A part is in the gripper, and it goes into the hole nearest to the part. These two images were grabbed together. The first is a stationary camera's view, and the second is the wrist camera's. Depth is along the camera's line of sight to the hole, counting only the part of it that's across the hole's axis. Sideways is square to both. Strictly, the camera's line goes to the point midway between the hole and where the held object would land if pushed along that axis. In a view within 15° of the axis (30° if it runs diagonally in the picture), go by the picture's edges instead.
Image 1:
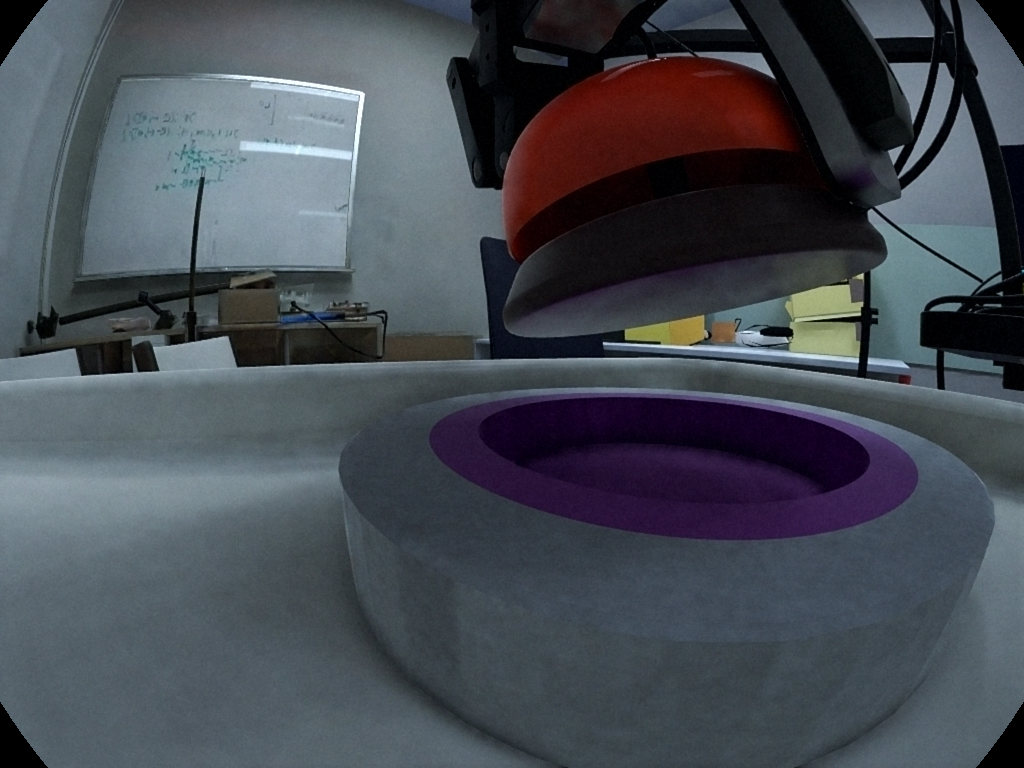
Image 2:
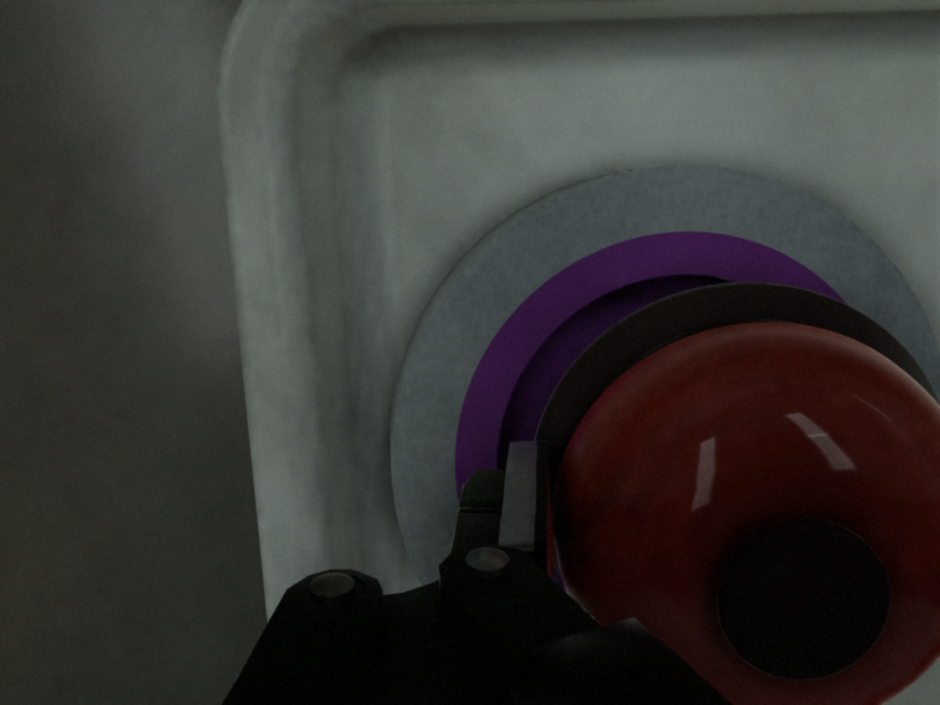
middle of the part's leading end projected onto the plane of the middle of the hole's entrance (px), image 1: (691, 428)
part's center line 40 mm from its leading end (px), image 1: (646, 117)
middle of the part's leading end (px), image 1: (697, 305)
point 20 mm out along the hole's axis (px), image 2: (713, 486)
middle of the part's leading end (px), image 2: (732, 477)
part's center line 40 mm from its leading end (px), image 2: (789, 594)
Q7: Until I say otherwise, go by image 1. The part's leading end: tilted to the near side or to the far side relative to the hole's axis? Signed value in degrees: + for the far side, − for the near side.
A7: -2
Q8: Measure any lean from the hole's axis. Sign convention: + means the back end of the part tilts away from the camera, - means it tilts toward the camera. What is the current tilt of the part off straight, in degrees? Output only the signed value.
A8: +2
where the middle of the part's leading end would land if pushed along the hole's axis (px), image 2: (690, 444)
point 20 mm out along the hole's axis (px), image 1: (678, 319)
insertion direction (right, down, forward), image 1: [-0.01, 0.99, 0.12]
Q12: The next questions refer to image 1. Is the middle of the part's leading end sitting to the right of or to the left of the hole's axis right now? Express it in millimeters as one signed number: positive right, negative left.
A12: 3.4
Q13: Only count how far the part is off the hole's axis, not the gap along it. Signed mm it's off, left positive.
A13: -3.4 mm
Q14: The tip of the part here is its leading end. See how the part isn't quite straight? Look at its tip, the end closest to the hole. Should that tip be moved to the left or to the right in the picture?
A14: Left
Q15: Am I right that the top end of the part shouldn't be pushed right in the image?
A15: No
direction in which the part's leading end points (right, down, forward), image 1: [0.16, 0.99, 0.01]
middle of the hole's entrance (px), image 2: (678, 457)
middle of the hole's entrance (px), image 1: (673, 427)
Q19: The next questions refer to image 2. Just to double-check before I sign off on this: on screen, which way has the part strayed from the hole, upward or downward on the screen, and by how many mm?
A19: Upward, 2.5 mm
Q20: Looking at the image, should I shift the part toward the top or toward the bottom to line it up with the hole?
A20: Shift it toward the bottom of the image.
